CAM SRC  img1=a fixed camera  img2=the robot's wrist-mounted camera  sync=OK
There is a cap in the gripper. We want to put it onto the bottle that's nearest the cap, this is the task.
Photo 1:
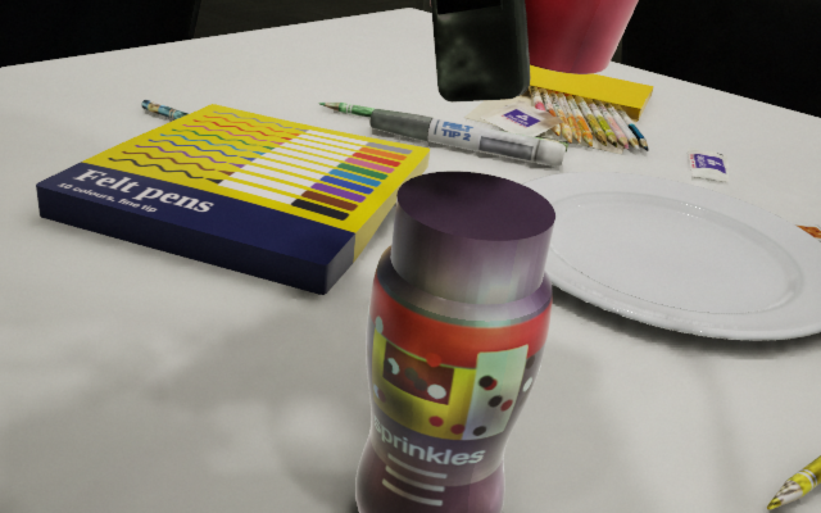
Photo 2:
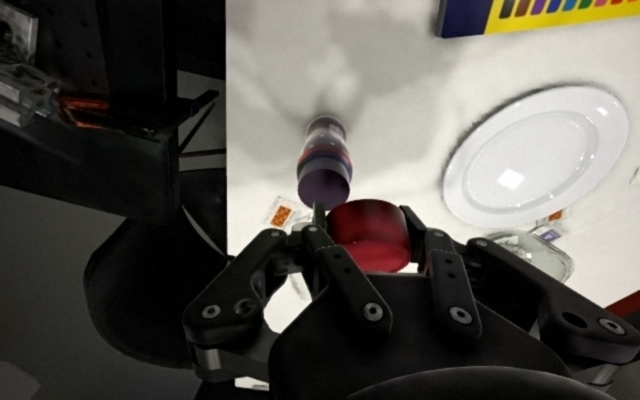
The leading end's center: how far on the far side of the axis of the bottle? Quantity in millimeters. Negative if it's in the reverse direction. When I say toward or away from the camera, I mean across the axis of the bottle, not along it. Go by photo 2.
-1.2
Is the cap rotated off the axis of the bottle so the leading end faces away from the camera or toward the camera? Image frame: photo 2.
Toward
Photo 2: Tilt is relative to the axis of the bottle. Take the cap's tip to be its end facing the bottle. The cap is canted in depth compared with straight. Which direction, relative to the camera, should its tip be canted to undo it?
Away from the camera
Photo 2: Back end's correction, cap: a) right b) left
a
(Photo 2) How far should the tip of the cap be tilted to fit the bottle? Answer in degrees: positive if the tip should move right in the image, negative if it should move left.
-2°
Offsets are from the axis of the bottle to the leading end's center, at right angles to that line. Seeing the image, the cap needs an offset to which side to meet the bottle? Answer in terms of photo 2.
The left
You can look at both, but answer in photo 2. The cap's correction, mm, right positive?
-26.8 mm
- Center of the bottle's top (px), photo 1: (476, 202)
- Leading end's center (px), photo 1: (519, 30)
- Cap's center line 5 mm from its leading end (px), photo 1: (525, 12)
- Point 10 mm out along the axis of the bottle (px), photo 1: (482, 166)
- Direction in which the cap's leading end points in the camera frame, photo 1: [-0.29, 0.79, 0.54]
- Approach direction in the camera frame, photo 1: [-0.11, 0.88, 0.47]
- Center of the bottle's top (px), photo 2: (323, 191)
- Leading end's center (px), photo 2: (363, 223)
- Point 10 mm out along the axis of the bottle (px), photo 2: (323, 199)
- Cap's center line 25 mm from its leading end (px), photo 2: (366, 258)
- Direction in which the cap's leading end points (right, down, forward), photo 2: [0.05, -0.77, 0.64]
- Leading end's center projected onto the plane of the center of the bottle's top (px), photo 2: (357, 188)
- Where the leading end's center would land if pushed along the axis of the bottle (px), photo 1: (495, 168)
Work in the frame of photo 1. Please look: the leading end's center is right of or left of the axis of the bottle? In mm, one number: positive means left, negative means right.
-3.7
